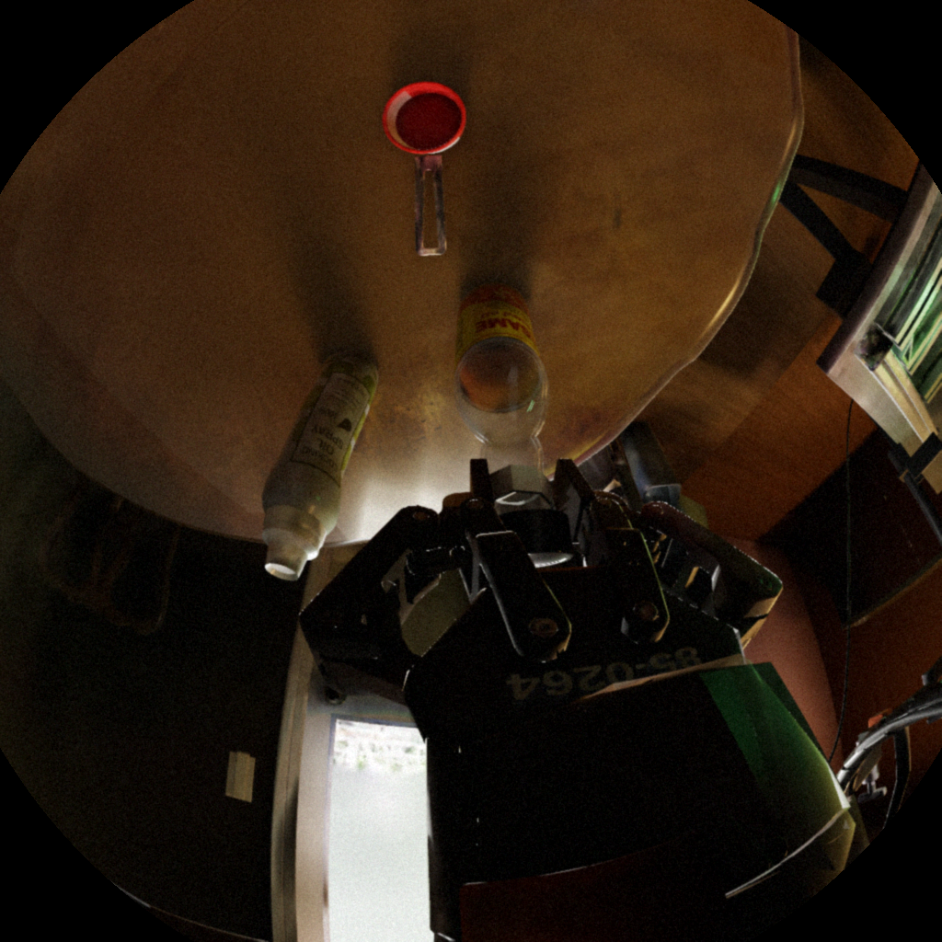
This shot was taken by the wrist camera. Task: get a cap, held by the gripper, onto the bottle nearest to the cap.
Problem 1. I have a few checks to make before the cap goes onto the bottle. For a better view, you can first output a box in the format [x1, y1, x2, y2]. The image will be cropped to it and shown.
[440, 420, 600, 580]
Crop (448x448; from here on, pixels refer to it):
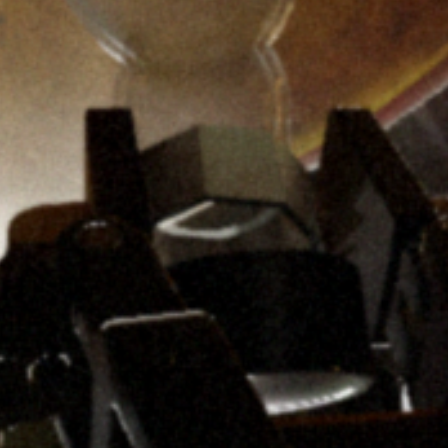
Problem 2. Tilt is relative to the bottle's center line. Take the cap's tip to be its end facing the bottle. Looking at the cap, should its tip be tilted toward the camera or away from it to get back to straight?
away
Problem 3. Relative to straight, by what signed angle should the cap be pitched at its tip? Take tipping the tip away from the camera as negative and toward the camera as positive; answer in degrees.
-18°
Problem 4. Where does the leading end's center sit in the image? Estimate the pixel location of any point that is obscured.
[243, 284]
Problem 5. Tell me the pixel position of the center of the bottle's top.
[222, 256]
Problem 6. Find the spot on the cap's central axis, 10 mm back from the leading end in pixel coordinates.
[249, 350]
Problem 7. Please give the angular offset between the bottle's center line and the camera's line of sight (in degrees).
54
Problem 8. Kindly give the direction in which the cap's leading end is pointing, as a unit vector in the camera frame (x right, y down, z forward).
[-0.04, -0.91, 0.41]
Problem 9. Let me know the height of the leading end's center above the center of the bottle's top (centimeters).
0.5
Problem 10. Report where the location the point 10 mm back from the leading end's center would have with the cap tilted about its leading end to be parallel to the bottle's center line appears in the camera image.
[249, 342]
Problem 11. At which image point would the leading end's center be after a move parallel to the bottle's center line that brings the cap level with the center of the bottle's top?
[239, 254]
